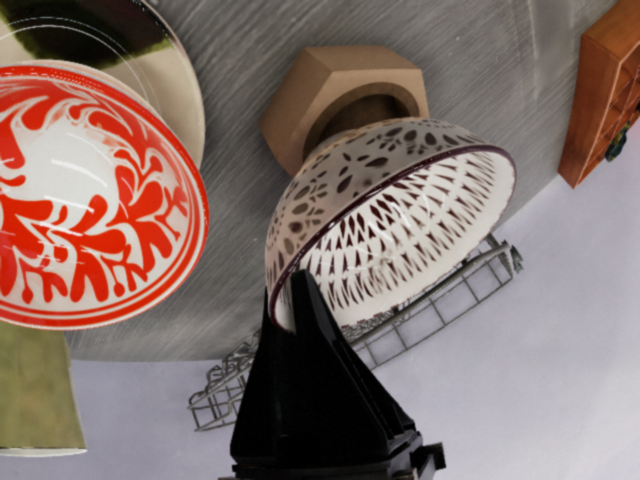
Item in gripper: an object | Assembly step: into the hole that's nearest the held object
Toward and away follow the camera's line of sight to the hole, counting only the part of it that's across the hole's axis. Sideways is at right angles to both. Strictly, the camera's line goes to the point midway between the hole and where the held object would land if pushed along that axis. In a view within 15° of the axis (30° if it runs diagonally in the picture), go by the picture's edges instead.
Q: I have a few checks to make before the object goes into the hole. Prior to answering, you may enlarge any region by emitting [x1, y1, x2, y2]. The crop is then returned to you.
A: [130, 60, 390, 320]
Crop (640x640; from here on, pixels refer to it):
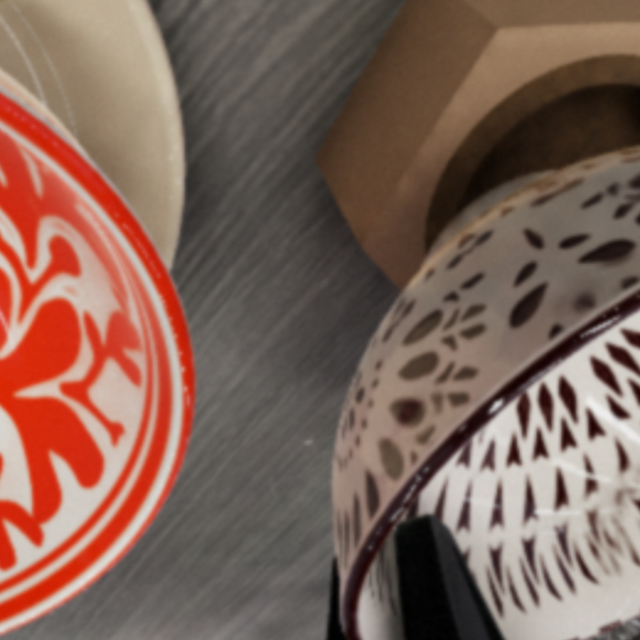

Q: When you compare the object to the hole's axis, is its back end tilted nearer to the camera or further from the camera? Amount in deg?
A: nearer, 1°

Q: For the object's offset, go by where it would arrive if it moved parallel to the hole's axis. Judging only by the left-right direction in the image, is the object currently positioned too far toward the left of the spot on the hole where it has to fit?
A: Yes

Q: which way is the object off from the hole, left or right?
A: left

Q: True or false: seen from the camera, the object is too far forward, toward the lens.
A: False

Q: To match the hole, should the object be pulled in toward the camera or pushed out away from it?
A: Pulled in

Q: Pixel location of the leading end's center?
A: (523, 265)

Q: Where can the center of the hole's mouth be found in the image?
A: (580, 202)

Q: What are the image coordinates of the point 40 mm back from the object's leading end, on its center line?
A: (625, 409)

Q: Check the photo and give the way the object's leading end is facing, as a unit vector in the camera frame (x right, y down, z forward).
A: [-0.40, -0.76, 0.52]

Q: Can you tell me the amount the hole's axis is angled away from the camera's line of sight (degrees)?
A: 50°

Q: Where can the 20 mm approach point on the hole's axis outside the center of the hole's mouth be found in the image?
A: (634, 265)

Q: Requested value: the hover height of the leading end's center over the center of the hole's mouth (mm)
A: 1.6 mm

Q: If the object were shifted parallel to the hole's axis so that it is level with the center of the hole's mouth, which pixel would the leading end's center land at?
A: (519, 260)
